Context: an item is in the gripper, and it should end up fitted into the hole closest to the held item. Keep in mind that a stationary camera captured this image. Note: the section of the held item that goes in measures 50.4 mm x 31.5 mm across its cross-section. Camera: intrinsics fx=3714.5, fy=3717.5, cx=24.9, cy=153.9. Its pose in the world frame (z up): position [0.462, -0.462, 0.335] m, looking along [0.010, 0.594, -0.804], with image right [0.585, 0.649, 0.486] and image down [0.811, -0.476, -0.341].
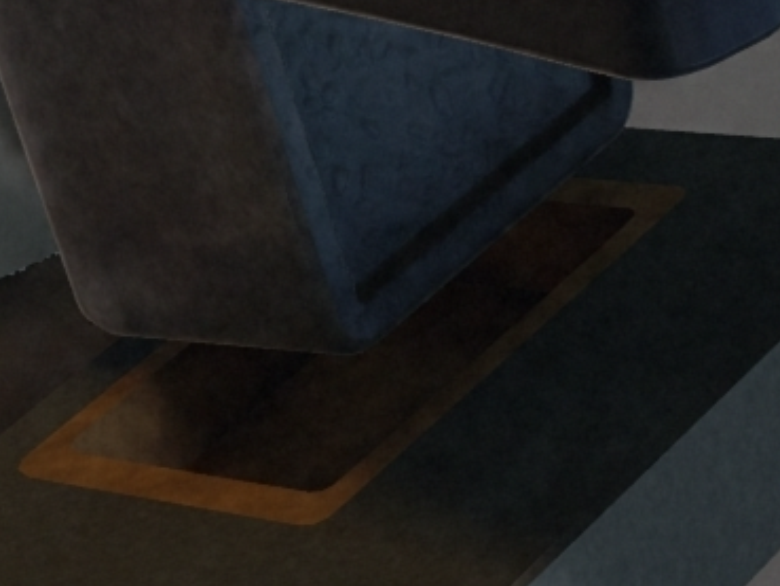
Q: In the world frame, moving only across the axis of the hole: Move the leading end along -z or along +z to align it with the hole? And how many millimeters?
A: 1.4 mm -z

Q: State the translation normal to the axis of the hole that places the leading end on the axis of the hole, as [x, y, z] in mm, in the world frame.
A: [-0.7, -4.3, -1.4]

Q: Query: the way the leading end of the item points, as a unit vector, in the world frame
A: [0.90, -0.02, -0.44]

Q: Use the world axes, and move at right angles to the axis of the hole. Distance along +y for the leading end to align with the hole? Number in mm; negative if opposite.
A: -4.3

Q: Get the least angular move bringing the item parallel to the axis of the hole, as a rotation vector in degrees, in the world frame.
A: [1, 1, 1]

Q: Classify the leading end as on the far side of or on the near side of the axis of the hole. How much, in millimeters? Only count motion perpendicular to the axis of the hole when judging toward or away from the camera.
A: 1.9 mm to the far side

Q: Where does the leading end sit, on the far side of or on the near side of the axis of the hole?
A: Far side

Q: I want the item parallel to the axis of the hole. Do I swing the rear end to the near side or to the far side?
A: Near side

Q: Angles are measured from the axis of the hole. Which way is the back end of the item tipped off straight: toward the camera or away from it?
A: The back end is tipped away from the camera.

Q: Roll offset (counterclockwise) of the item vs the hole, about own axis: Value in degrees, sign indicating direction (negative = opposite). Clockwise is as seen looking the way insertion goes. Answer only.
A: 1
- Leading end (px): (372, 234)
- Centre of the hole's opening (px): (355, 328)
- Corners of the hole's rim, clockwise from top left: (60, 450), (381, 185), (643, 209), (323, 494)
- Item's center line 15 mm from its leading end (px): (329, 91)
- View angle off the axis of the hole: 64 degrees
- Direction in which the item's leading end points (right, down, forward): [0.30, 0.89, 0.35]
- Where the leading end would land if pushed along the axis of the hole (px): (394, 307)
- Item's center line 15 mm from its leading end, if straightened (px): (330, 92)
